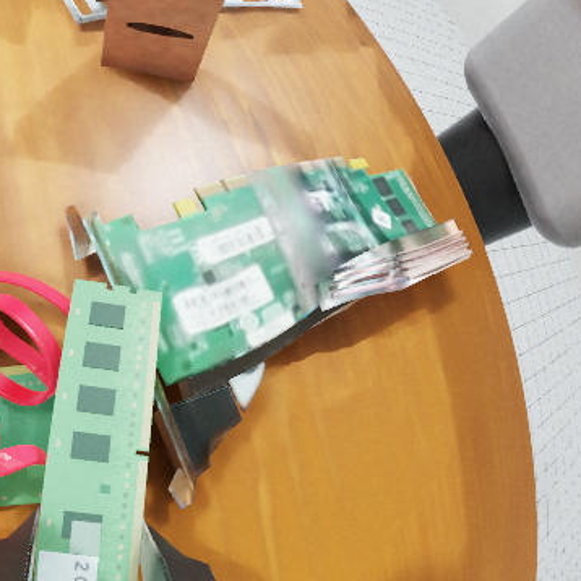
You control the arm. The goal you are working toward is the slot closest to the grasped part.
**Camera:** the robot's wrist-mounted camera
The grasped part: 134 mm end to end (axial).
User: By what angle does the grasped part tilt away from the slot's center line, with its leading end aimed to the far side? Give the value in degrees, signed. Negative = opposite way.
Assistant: +12
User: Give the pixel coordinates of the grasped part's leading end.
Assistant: x=118, y=285
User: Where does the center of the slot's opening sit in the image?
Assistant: x=160, y=30
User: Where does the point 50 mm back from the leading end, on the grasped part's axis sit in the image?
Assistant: x=98, y=431
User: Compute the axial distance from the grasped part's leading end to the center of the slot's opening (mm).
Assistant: 135.6 mm
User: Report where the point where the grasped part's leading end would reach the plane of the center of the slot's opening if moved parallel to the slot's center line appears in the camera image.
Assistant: x=162, y=30
